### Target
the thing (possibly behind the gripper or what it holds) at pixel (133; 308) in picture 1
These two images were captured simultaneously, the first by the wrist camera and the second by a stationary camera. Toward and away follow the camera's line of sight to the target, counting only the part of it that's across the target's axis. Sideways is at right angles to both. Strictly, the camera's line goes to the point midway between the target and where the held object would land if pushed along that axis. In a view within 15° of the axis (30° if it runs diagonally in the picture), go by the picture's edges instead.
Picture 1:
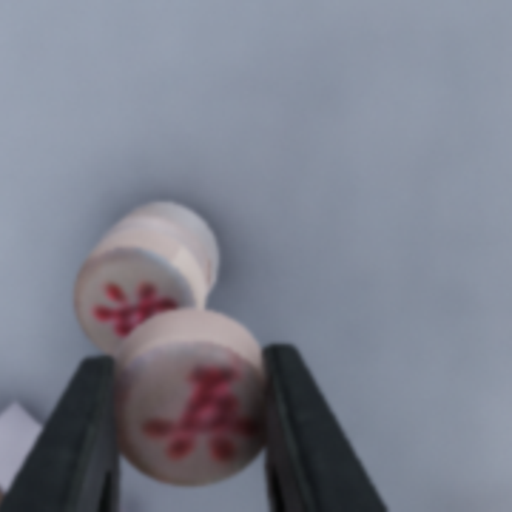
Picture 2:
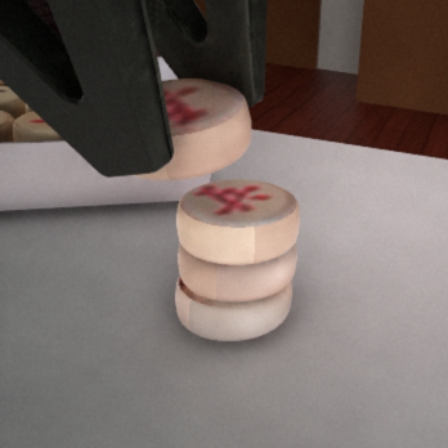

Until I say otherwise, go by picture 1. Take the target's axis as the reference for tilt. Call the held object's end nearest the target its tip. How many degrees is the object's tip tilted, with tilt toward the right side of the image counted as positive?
-10.5°
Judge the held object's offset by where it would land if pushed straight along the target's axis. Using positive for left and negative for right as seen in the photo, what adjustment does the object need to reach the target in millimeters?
+14 mm
